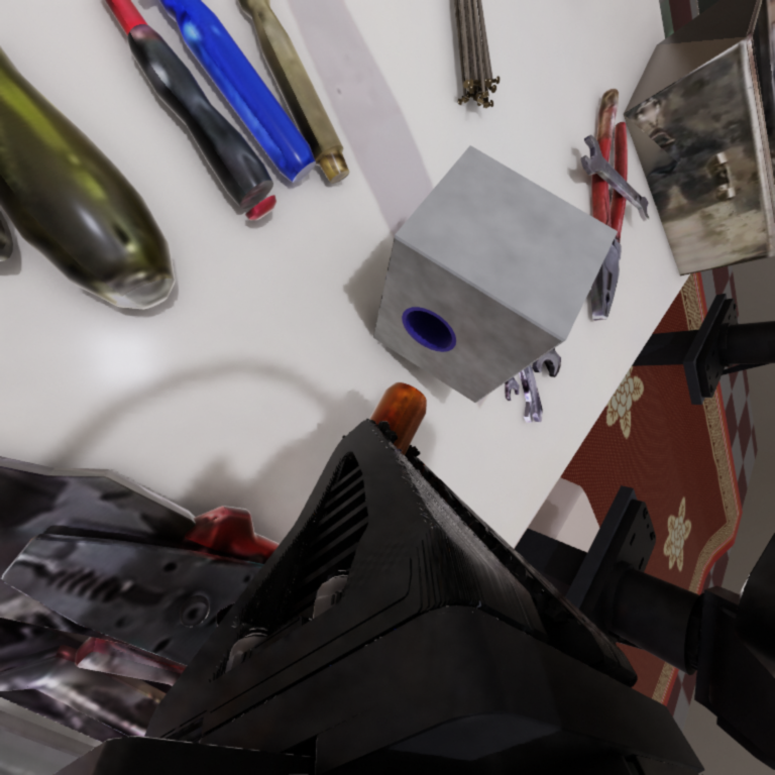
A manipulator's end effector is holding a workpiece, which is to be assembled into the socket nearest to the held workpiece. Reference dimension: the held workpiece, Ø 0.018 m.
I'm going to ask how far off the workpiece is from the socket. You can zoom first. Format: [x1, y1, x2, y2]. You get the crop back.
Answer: [380, 270, 570, 460]
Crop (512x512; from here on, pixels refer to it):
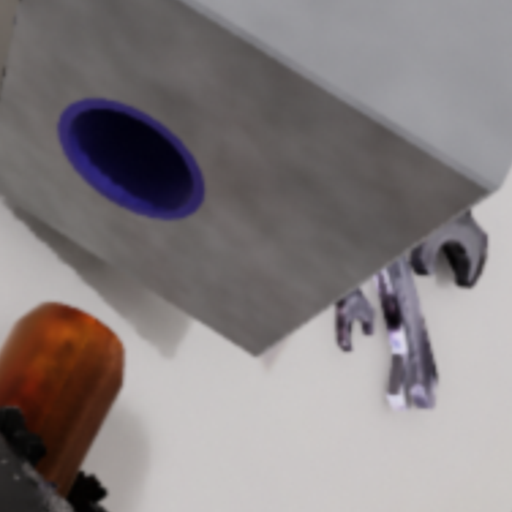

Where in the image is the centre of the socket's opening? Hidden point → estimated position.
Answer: [129, 162]

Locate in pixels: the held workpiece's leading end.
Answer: [78, 332]

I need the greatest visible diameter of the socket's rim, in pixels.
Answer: 142

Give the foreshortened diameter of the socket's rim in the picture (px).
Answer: 79

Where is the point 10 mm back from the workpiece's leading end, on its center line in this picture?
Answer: [47, 392]

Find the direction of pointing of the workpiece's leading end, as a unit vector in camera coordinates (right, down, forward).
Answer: [0.45, -0.81, 0.38]

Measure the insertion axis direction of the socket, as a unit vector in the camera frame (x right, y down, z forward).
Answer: [0.53, -0.78, 0.34]

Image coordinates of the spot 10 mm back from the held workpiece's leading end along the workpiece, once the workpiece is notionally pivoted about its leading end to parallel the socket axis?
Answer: [41, 390]

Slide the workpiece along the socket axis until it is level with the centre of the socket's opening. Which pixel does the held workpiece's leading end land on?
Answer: [187, 164]

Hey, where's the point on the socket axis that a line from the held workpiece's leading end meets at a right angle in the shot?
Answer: [22, 319]

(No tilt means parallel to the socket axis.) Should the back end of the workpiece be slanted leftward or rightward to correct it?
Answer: It should be slanted leftward.

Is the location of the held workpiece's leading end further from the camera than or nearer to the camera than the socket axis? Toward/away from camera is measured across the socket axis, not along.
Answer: Nearer

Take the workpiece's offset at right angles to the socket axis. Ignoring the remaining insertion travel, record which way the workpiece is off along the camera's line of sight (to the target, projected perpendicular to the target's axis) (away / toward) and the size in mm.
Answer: Toward, 9 mm

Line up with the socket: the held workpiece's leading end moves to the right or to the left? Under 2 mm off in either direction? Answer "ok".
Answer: Left

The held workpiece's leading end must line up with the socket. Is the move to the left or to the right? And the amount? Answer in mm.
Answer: 8 mm left
